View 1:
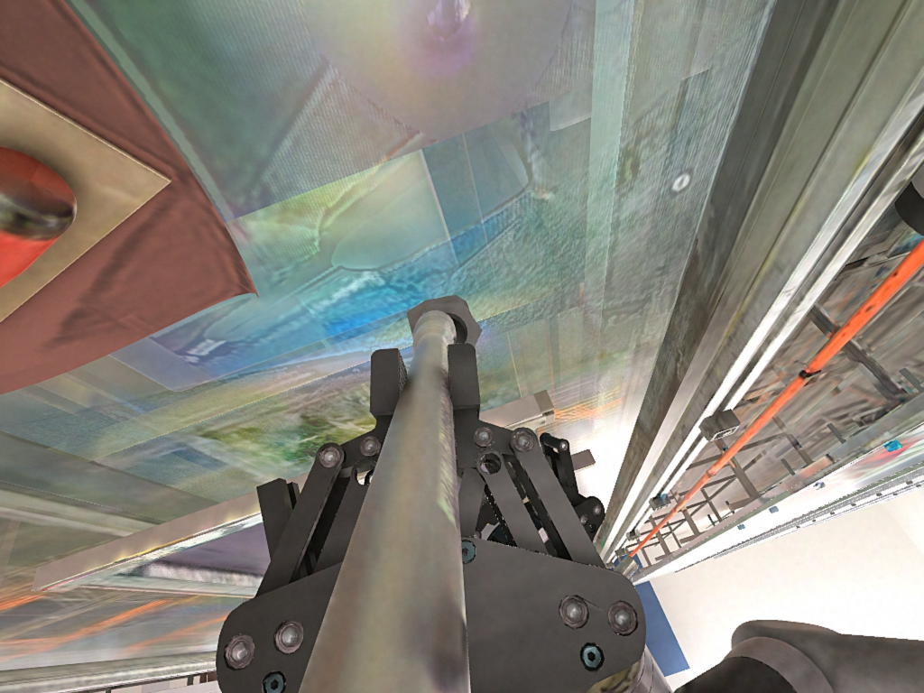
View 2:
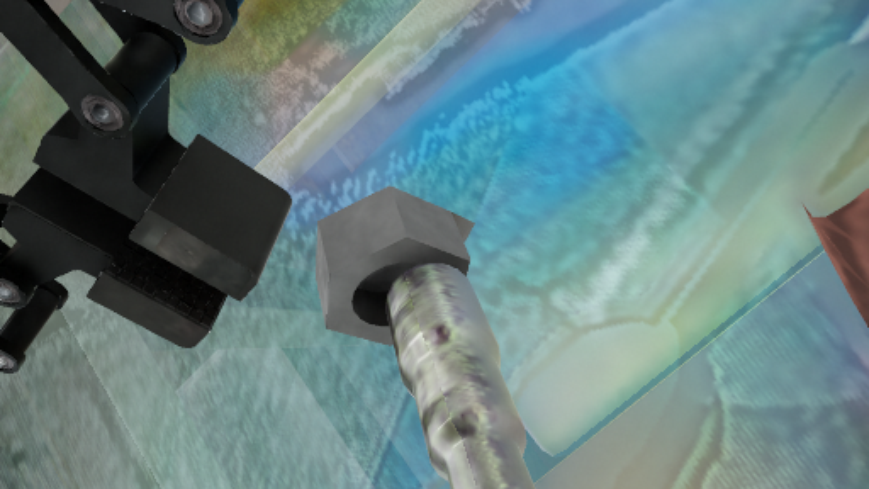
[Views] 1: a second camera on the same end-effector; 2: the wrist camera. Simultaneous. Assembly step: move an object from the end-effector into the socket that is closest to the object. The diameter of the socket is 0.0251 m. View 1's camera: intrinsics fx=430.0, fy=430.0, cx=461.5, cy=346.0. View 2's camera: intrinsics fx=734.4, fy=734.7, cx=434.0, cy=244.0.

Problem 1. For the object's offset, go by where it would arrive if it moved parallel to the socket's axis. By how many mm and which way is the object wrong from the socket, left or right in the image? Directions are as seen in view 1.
7.5 mm left

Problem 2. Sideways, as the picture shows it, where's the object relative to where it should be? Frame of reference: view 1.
Too far left

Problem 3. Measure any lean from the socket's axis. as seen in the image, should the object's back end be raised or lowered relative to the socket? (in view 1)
it should be raised.
